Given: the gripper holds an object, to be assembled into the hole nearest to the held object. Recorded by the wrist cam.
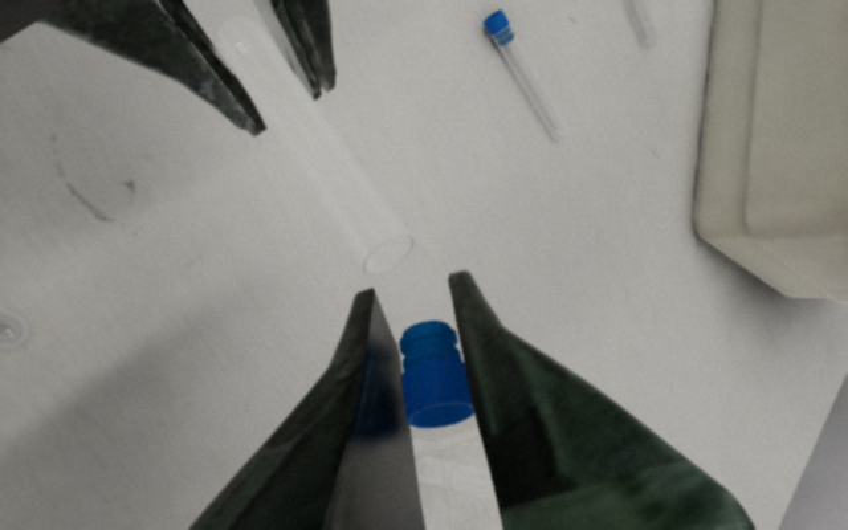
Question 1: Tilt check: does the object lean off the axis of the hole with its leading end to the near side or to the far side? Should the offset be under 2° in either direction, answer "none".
Far side

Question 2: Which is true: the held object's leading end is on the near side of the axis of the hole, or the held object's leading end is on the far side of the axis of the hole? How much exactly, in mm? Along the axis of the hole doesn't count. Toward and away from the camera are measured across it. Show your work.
Leading end at [426, 332], hole at [389, 255]
Gap along the axis ≈ 19.0 mm
Pushed straight in, it lands at [376, 258]
Its miss has a component of 4.8 px to the near side
Scale that way ≈ 2.18 px/mm
Offset = 4.8 / 2.18 = 2.2 mm
Answer: Near side, 2.2 mm

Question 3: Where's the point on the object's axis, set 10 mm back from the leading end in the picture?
[435, 380]

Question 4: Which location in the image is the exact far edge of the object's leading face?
[432, 343]

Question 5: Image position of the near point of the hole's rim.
[382, 244]

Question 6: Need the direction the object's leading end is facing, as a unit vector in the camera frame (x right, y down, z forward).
[-0.16, -0.84, 0.51]

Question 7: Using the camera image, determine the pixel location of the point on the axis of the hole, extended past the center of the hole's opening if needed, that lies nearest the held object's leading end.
[439, 328]
